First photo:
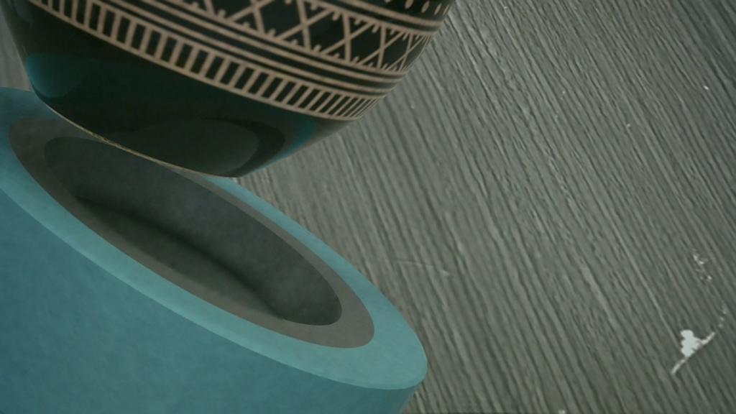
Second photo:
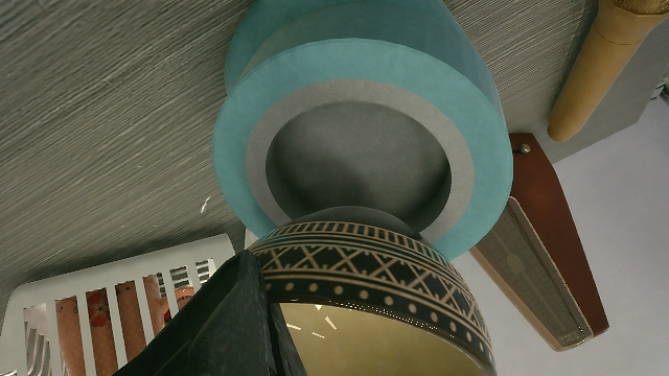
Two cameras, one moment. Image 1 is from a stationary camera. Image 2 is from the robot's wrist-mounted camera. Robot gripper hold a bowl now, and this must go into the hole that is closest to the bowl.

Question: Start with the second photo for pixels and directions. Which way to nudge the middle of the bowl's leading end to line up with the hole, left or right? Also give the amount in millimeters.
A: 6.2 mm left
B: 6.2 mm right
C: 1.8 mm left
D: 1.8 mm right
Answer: A
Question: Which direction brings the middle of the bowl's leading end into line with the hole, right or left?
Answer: Left
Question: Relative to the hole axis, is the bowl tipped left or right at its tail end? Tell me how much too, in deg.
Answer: 1 degree left
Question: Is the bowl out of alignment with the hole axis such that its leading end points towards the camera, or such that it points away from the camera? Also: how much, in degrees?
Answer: 8 degrees towards
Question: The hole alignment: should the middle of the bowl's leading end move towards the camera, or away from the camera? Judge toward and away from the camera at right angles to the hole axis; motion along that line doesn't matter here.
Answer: Towards
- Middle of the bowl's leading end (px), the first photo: (140, 133)
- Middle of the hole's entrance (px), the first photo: (195, 228)
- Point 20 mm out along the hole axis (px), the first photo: (236, 159)
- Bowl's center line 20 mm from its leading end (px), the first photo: (171, 56)
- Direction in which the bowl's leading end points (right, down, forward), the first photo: [-0.39, 0.90, 0.19]
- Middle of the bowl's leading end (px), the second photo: (360, 242)
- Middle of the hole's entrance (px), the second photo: (356, 182)
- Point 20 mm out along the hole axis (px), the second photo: (350, 213)
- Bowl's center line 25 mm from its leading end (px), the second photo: (352, 291)
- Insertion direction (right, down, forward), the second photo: [0.15, -0.64, 0.75]
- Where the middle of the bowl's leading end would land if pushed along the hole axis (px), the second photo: (363, 220)
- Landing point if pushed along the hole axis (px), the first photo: (110, 185)
